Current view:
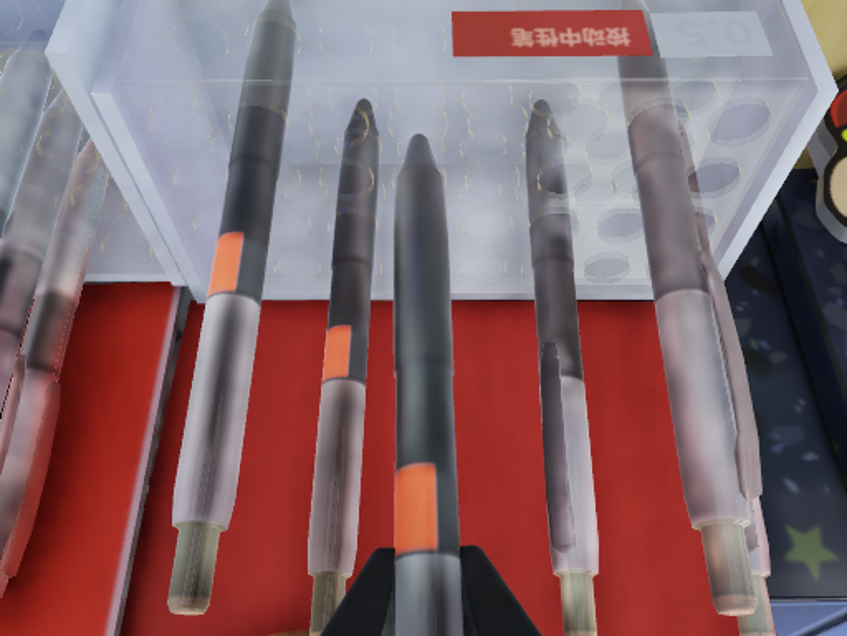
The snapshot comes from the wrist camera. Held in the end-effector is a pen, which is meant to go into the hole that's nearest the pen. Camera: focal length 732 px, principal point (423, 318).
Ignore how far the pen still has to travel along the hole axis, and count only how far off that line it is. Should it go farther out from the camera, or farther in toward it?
Farther in toward the camera, 1.7 mm.
